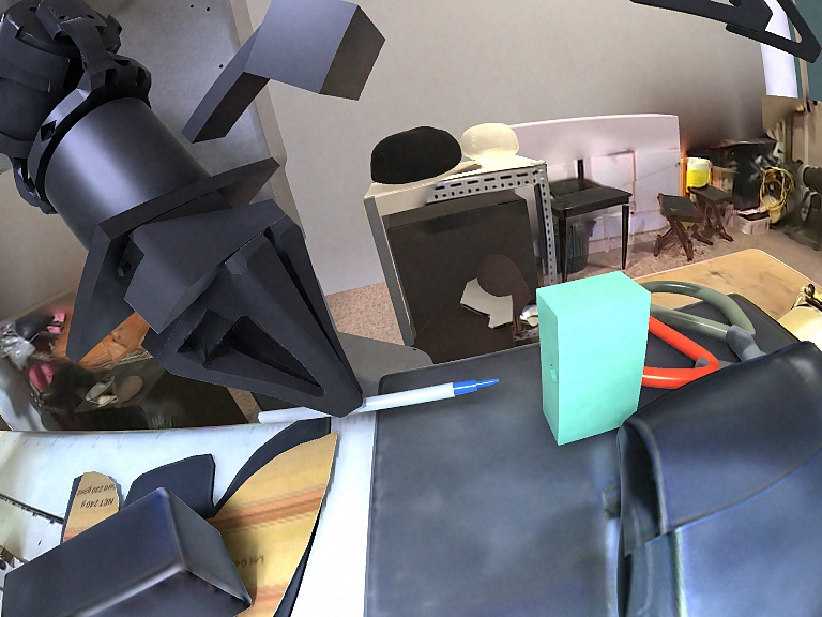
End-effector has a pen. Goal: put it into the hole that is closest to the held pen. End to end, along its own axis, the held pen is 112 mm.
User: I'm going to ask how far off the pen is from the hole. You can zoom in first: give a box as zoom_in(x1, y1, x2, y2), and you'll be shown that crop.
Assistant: zoom_in(400, 290, 580, 470)
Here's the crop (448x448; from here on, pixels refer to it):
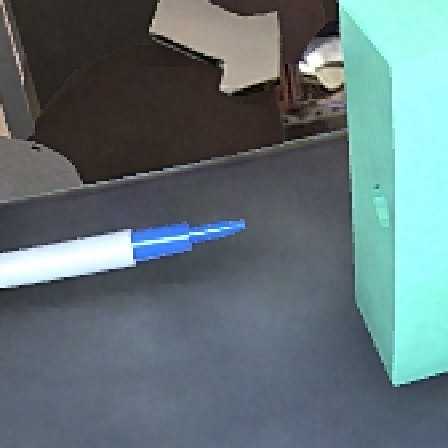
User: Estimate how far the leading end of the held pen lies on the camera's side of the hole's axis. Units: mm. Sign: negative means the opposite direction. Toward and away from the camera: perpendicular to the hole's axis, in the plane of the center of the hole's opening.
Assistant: -2
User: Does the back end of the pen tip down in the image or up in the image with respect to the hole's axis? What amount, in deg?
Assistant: Up, 1 deg
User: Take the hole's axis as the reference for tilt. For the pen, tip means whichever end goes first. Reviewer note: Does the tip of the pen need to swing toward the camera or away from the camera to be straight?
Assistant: The tip needs to swing 8° away from the camera.
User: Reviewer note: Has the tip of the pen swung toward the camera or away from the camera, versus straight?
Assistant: The tip has swung 8° toward the camera.
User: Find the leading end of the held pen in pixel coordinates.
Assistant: (245, 224)
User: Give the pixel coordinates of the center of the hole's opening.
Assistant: (381, 206)
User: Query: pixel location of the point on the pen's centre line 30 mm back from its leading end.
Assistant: (61, 260)
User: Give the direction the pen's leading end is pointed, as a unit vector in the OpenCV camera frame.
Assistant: [0.95, -0.22, -0.22]
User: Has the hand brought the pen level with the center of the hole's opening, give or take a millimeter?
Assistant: No
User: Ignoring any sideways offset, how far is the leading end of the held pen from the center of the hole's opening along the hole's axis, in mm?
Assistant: 21 mm
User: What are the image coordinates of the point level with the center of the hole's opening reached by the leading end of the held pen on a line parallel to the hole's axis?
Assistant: (375, 193)
